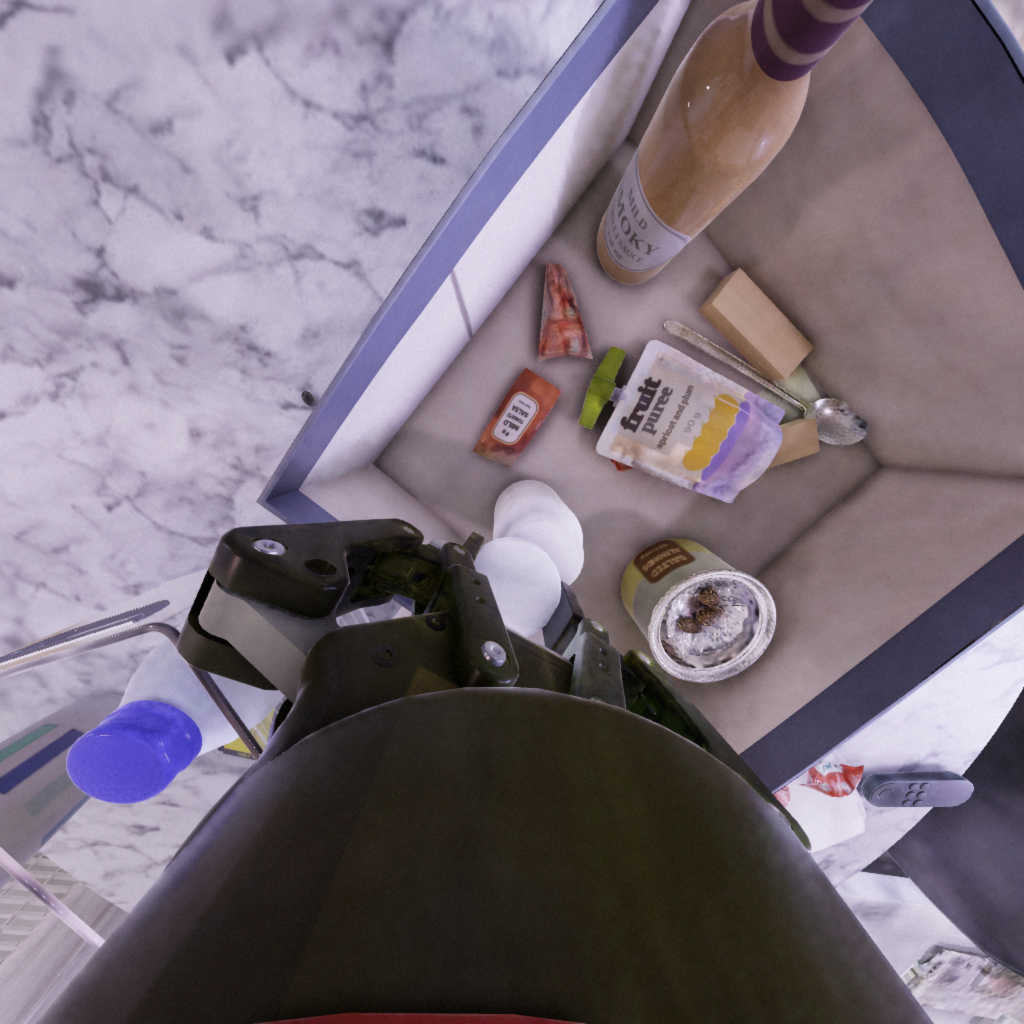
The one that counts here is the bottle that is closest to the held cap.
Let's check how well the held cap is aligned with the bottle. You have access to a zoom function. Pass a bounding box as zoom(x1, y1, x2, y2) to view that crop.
zoom(370, 440, 620, 690)
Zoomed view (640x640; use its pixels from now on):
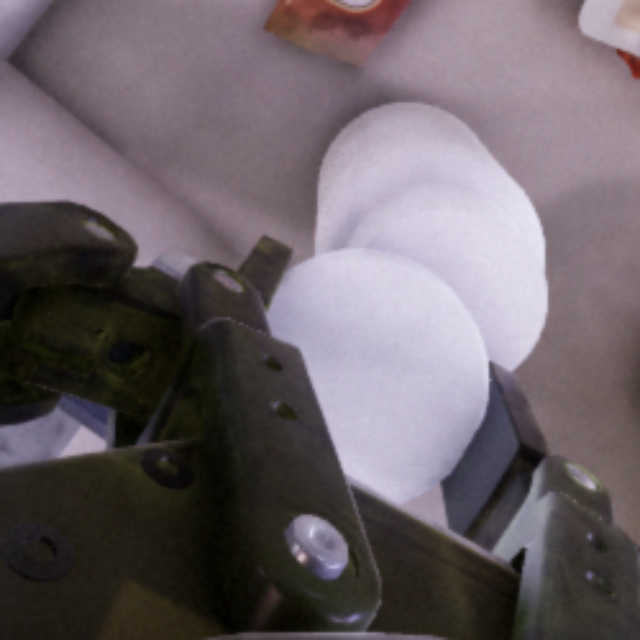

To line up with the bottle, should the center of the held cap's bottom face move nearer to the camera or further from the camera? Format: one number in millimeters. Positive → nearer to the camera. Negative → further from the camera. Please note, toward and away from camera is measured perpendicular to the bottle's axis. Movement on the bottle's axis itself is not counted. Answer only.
6.0

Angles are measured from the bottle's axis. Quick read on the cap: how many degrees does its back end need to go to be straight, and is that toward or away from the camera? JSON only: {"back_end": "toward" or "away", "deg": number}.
{"back_end": "away", "deg": 11}

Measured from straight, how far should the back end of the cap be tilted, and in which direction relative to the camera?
11°, away from the camera

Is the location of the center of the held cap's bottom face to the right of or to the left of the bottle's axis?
Left

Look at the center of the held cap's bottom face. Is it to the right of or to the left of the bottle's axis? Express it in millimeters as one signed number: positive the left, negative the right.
19.2
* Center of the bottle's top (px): (446,306)
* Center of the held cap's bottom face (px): (359,367)
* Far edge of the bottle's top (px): (462,396)
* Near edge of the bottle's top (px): (428,209)
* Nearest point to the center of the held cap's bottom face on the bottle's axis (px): (451,320)
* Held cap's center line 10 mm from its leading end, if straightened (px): (361,394)
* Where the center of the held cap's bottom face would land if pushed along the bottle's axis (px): (358,351)
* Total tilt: 11 degrees
